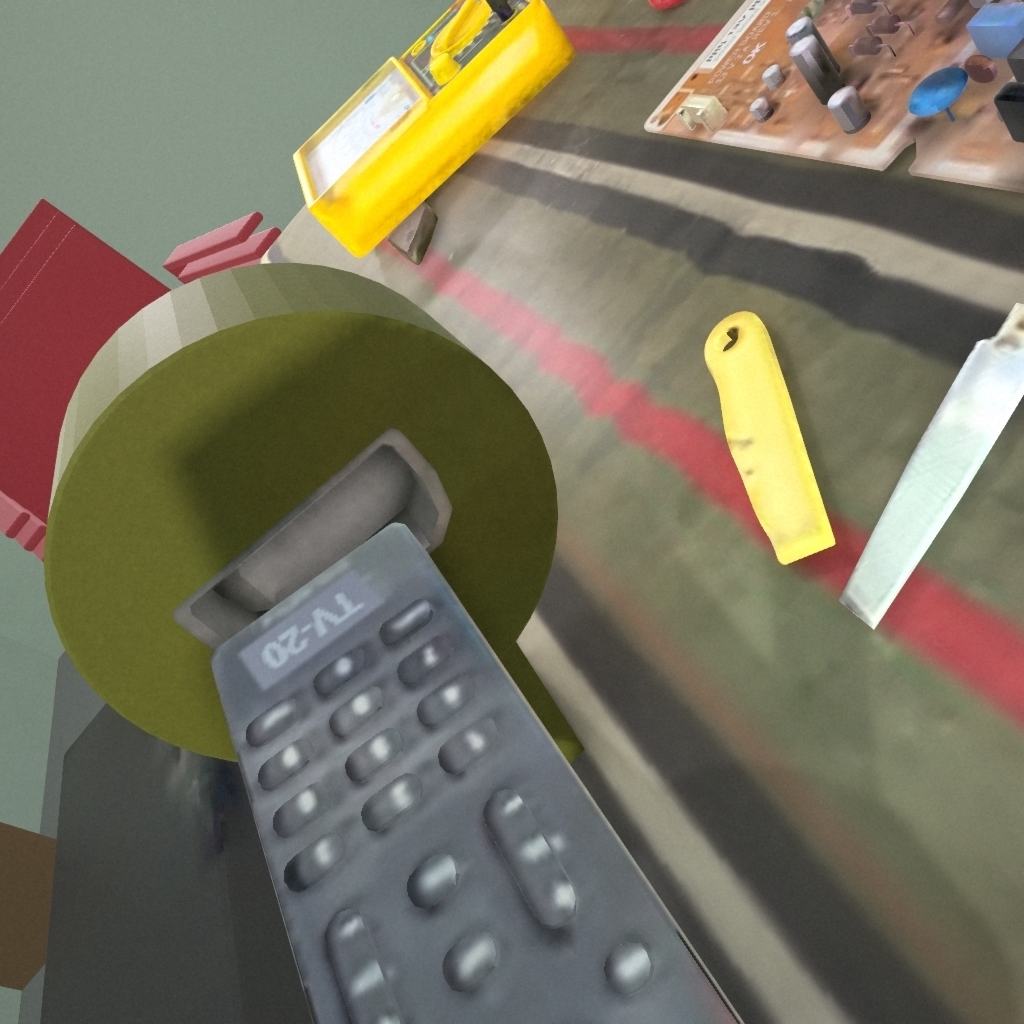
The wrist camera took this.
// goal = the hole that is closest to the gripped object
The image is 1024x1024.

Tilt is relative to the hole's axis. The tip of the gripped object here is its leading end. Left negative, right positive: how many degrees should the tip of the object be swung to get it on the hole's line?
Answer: 3°
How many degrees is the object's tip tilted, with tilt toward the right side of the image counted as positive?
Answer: -3°
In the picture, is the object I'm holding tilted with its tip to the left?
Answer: Yes
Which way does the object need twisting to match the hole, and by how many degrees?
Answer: Counterclockwise, 5°
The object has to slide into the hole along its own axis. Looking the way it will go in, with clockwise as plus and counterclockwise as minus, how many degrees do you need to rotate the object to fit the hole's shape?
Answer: -5°
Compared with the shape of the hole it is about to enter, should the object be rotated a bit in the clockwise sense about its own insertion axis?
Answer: No
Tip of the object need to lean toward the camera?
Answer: No
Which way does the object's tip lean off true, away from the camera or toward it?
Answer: Toward
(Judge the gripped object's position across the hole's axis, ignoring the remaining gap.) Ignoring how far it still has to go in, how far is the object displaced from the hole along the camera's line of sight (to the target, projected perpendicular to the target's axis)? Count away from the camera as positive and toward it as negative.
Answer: +7.7 mm
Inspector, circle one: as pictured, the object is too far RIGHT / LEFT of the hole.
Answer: Left
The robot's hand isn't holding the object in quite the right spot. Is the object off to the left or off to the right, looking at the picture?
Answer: It's off to the left.
